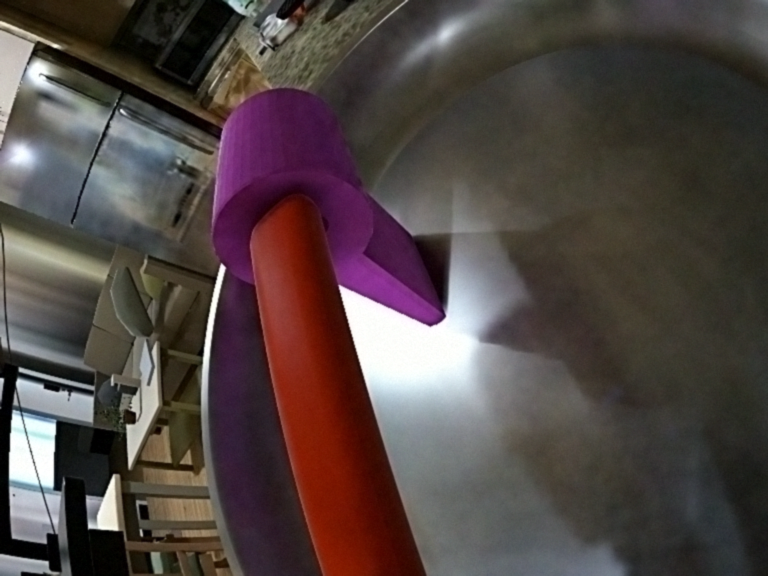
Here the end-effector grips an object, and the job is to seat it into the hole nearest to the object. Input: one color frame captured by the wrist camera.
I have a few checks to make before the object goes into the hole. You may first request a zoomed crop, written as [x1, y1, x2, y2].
[50, 50, 390, 390]
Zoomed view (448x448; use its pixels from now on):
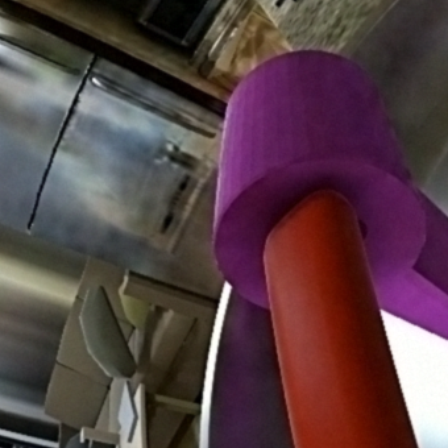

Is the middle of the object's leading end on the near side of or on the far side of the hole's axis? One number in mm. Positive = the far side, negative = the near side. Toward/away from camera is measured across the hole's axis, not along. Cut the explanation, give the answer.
-9.6

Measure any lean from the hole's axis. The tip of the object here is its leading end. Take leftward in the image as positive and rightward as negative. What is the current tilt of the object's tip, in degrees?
2°

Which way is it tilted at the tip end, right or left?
left

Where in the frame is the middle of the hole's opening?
(321, 248)

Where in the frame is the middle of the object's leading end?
(304, 211)

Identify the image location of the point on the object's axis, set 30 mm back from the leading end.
(335, 368)

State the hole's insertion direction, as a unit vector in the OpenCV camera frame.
[-0.26, -0.78, 0.57]

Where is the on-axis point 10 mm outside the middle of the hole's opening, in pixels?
(328, 290)

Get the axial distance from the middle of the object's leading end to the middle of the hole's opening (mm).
0.6 mm

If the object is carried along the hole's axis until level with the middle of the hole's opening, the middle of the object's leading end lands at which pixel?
(304, 209)
